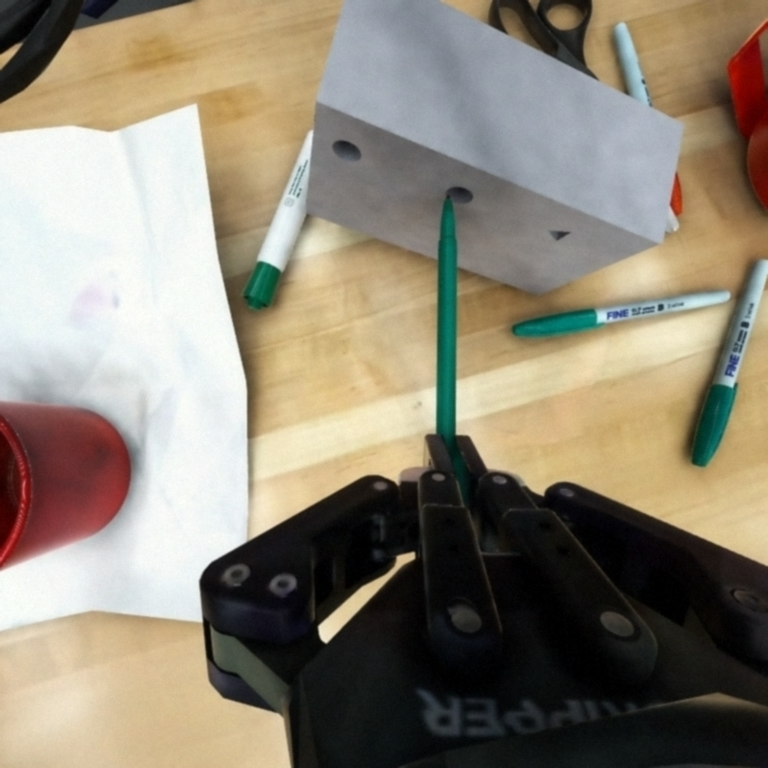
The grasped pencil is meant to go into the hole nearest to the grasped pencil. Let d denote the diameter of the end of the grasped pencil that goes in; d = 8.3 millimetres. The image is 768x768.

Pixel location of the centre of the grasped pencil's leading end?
(448, 194)
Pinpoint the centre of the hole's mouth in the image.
(459, 195)
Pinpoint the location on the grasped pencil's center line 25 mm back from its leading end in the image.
(447, 249)
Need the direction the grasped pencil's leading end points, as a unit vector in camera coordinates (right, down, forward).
[0.02, -1.00, 0.08]
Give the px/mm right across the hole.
2.3
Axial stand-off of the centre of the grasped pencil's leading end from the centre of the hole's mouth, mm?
0.2 mm
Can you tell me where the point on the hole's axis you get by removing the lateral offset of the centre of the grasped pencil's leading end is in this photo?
(459, 195)
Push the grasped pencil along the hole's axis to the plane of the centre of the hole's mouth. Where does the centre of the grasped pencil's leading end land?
(448, 194)
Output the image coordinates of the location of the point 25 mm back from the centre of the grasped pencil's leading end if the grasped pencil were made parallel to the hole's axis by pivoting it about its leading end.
(435, 247)
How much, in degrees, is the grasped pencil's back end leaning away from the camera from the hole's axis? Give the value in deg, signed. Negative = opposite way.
2
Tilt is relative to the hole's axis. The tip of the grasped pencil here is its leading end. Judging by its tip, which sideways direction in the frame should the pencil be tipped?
Right
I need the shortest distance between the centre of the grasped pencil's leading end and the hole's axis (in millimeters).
4.9 mm
